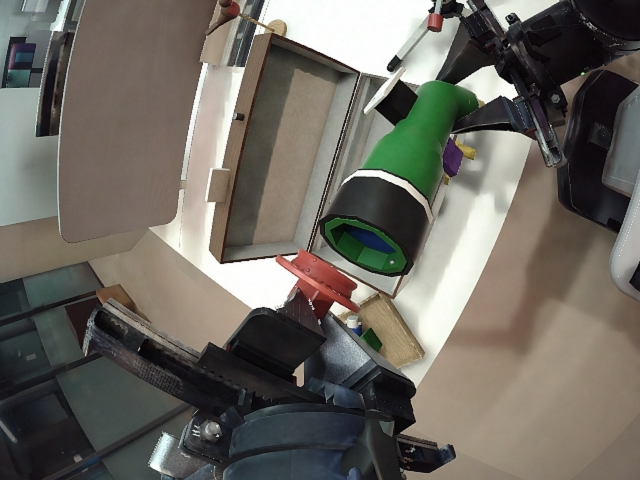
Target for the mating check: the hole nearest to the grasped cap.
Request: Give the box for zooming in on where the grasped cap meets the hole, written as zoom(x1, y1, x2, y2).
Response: zoom(290, 170, 460, 340)
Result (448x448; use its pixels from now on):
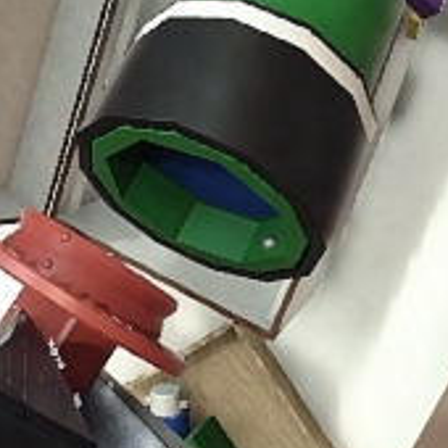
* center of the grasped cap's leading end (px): (103, 255)
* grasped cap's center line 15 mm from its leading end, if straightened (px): (70, 311)
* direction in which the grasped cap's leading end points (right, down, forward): [0.54, -0.84, 0.09]
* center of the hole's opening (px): (194, 206)
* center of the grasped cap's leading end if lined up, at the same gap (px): (158, 274)
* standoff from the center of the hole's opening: 18.1 mm
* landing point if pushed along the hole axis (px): (140, 190)
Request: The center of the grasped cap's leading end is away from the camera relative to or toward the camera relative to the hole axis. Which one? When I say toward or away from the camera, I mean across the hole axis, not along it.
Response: away
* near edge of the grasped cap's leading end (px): (100, 248)
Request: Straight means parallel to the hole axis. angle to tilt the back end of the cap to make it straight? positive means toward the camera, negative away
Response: +17°
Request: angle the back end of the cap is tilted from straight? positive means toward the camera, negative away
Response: -17°
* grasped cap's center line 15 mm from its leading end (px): (67, 312)
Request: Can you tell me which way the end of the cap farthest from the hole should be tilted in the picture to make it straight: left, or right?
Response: Right
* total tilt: 17°
